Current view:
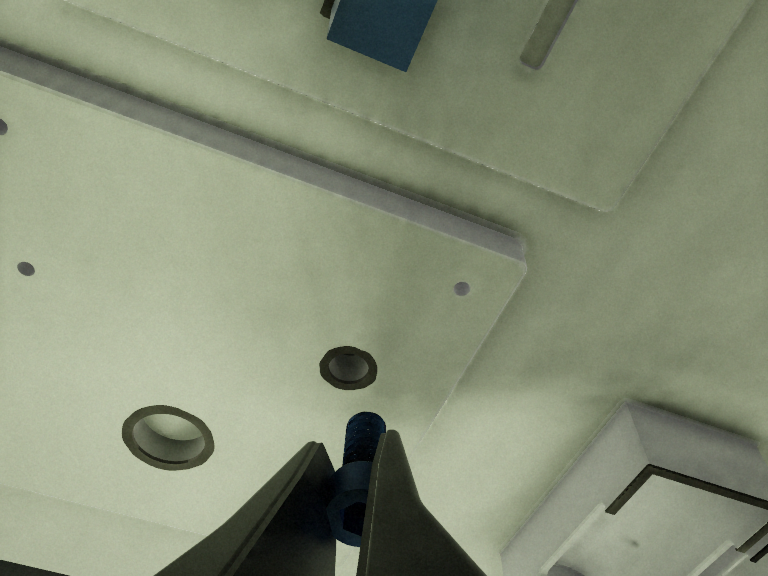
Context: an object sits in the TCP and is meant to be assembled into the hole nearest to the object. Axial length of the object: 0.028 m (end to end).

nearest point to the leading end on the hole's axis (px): (345, 408)
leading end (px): (366, 426)

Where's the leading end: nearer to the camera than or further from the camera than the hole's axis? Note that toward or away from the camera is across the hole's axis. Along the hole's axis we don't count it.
further

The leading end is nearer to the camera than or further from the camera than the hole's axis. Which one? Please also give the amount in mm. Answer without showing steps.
further, 5.0 mm
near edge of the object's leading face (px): (367, 409)
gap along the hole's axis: 12.2 mm
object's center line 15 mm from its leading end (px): (363, 471)

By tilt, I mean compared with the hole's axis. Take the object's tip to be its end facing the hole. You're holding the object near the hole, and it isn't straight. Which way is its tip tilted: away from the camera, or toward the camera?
away

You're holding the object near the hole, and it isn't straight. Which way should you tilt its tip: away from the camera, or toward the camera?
toward
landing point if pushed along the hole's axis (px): (368, 387)
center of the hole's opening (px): (348, 369)
